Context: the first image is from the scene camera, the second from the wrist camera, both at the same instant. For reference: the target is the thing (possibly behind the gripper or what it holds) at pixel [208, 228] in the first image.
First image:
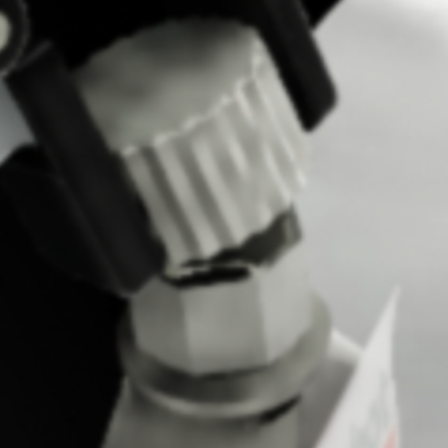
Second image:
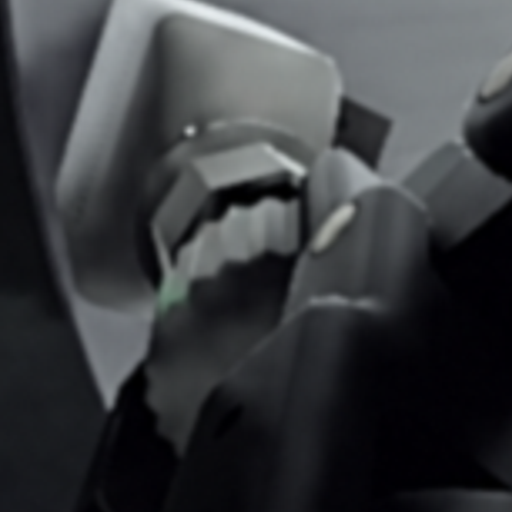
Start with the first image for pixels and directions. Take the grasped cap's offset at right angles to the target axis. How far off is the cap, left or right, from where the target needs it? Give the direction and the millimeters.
0.7 mm left

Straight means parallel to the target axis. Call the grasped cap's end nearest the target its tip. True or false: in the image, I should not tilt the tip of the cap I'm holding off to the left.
False

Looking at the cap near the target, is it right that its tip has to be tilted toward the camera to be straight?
No

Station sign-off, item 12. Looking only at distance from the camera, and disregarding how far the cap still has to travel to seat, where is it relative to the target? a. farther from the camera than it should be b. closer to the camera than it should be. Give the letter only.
b

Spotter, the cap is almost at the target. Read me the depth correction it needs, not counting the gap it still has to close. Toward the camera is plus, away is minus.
-3.8 mm

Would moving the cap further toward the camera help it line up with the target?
No
